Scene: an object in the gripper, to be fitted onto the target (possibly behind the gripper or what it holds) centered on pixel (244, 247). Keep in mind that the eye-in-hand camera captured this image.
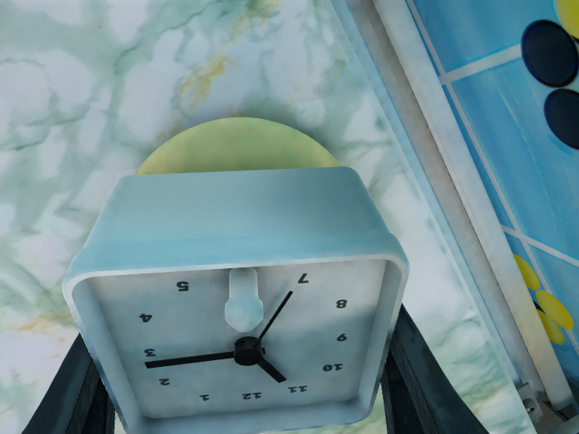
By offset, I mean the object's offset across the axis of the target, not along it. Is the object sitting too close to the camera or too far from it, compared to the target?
Too close

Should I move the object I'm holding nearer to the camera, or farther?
I should move it farther.

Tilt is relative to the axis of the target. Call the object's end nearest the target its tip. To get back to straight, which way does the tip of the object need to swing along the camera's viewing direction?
Away from the camera

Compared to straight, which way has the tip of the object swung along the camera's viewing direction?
Toward the camera

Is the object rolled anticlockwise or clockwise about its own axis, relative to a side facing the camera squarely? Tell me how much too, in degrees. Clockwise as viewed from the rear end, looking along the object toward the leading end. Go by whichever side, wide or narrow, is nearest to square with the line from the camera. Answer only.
1° anticlockwise
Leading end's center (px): [245, 260]
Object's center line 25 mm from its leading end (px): [246, 315]
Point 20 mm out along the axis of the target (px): [245, 263]
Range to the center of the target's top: 17.3 cm
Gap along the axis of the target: 19.2 mm
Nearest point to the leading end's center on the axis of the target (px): [245, 262]
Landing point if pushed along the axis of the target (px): [244, 245]
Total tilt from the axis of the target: 25°
